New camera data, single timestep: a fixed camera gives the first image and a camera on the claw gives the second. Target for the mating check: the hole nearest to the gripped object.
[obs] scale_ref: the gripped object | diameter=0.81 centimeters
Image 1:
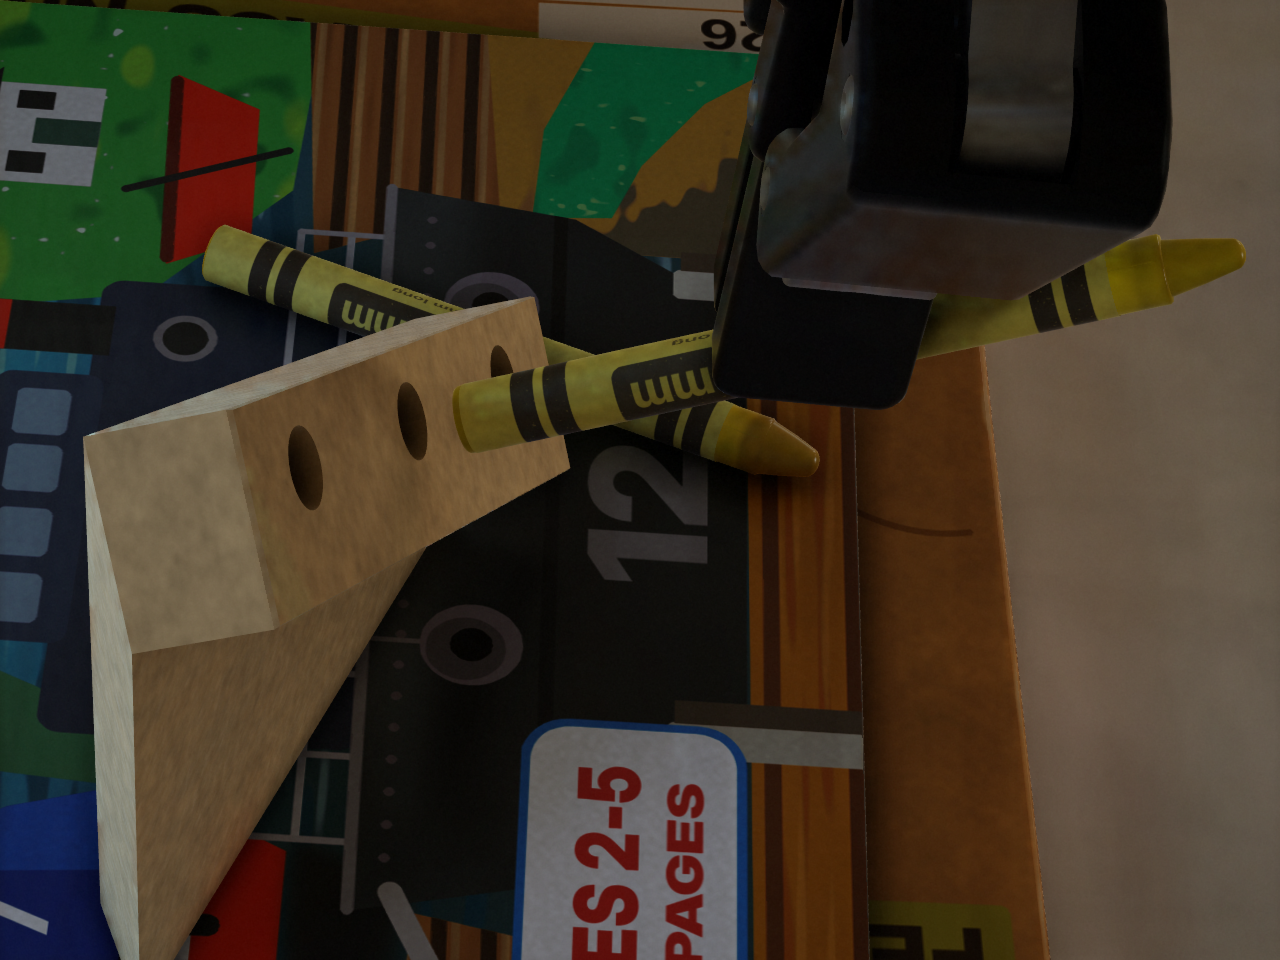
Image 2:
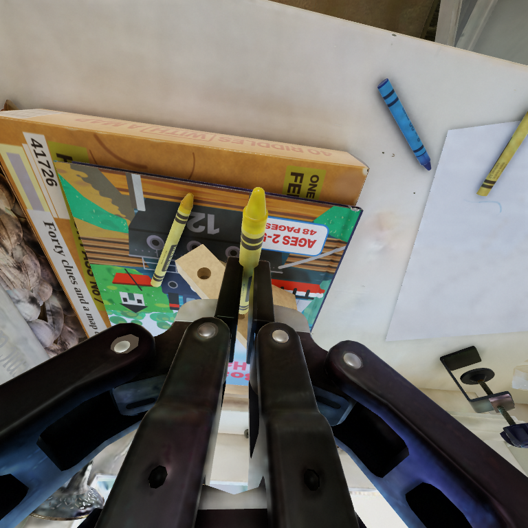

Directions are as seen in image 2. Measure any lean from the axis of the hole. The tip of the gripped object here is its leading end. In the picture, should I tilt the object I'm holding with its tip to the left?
Yes
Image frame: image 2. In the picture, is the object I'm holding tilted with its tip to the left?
No
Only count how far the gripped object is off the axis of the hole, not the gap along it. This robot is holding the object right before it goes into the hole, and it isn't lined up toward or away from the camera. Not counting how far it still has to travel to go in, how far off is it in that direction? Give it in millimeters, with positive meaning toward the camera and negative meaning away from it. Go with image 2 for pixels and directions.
-0.8 mm
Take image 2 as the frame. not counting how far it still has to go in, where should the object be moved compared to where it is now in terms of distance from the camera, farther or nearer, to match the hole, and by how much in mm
nearer, 0.8 mm
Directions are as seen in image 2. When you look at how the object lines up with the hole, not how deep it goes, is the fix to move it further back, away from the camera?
No
